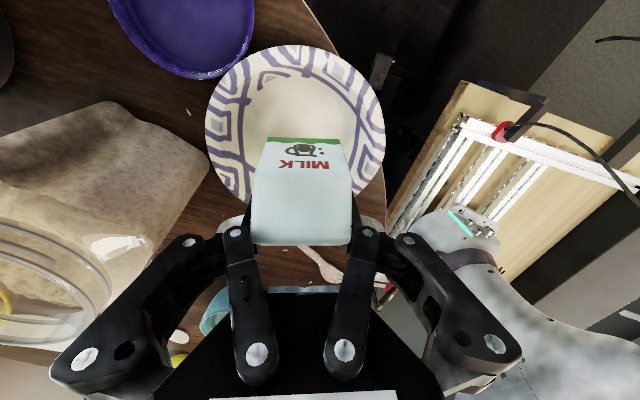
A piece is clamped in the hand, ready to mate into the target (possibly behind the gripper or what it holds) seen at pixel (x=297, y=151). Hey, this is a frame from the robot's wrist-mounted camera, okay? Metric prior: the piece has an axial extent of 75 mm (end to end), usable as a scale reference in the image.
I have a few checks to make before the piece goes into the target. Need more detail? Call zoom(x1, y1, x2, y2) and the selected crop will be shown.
zoom(140, 0, 430, 290)
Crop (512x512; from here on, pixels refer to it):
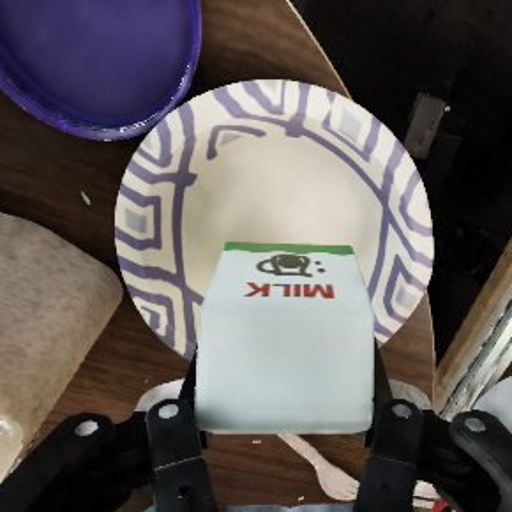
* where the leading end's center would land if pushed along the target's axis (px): (288, 269)
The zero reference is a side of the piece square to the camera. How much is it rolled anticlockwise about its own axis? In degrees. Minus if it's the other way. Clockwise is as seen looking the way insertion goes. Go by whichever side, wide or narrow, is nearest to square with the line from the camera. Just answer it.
-1
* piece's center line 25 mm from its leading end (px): (288, 329)
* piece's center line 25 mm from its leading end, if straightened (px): (288, 328)
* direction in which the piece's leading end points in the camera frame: [-0.05, -0.58, 0.81]
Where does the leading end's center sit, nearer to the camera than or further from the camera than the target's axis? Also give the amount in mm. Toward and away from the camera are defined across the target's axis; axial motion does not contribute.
1.4 mm further
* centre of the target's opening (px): (278, 266)
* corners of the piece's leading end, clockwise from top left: (225, 239), (352, 244), (340, 346), (232, 344)
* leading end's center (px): (288, 298)
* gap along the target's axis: 29.7 mm
